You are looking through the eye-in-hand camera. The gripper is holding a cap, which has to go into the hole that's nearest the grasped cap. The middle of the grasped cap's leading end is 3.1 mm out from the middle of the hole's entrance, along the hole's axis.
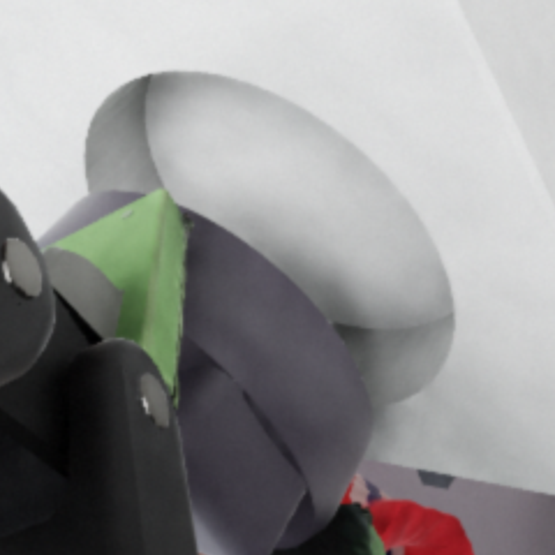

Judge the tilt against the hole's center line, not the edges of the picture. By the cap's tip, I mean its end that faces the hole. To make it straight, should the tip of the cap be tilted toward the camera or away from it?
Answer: The tip should be tilted 3° away from the camera.

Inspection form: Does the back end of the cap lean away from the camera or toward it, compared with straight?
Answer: The back end leans 3° away from the camera.

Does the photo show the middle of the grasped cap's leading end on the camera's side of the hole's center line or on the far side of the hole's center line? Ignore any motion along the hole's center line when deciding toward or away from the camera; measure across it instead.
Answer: far side

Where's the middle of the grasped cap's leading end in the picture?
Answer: [201, 333]

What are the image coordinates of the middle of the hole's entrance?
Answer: [243, 249]

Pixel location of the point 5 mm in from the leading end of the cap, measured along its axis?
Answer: [185, 354]

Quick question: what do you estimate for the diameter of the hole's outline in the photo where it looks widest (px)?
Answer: 432 px

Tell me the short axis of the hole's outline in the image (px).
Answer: 253 px

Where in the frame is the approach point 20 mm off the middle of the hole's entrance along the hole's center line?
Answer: [170, 341]

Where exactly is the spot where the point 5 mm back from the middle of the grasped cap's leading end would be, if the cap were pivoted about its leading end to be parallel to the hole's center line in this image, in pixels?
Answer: [185, 354]

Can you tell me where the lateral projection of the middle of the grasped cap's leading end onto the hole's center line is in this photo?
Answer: [233, 262]

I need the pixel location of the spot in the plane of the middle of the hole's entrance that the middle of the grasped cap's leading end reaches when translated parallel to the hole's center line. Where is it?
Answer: [211, 320]
